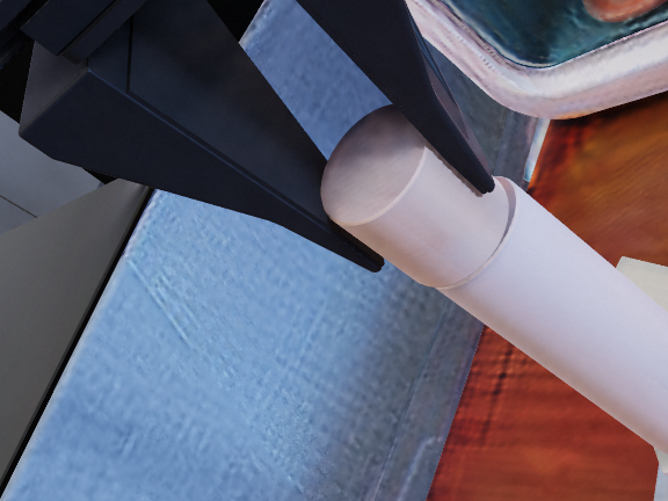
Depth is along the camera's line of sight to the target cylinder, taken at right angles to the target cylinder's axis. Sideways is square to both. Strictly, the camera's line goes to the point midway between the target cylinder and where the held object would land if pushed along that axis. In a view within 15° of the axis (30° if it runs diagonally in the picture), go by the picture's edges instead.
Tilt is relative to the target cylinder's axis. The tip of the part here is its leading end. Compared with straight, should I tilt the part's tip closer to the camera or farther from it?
Closer to the camera.

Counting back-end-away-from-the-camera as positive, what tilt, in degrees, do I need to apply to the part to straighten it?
11 degrees

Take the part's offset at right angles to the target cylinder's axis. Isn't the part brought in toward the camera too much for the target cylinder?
Yes

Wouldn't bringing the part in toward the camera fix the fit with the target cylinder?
No

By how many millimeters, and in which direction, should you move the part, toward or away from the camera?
1.0 mm away from the camera

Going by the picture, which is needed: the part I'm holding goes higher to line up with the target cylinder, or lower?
higher

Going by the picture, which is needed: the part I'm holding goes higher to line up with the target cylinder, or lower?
higher
